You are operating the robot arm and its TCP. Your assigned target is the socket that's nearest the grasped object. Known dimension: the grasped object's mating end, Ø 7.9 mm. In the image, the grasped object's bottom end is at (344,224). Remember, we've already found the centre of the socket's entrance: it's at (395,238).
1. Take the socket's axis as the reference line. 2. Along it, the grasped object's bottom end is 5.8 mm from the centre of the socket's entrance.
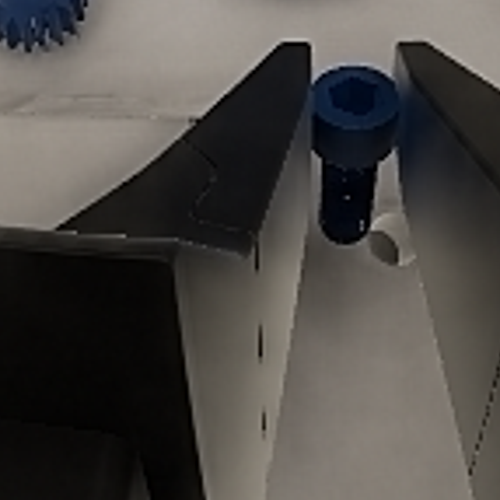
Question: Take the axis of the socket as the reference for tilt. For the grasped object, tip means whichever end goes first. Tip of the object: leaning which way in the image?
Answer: Right
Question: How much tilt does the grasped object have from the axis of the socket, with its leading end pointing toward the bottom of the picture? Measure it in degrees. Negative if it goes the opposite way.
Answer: 24
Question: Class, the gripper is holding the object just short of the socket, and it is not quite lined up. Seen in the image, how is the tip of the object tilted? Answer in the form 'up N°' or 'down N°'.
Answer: down 24°
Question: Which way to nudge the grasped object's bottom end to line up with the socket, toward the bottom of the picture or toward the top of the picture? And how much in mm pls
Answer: Down, 1 mm
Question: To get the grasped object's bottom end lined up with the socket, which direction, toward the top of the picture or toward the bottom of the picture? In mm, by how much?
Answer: Down, 1 mm
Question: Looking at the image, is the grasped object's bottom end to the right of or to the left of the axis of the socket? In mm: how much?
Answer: Left, 10 mm
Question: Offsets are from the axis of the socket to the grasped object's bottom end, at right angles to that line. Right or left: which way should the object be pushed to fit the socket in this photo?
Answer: It should be pushed to the right.
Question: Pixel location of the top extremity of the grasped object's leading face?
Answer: (343,204)
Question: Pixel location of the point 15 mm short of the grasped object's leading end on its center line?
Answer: (350,160)
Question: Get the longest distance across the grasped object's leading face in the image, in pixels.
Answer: 52 px
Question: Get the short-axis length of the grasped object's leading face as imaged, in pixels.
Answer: 40 px
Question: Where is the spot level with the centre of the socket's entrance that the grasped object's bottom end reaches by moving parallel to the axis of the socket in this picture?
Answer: (336,232)
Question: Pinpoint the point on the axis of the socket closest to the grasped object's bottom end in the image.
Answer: (406,230)
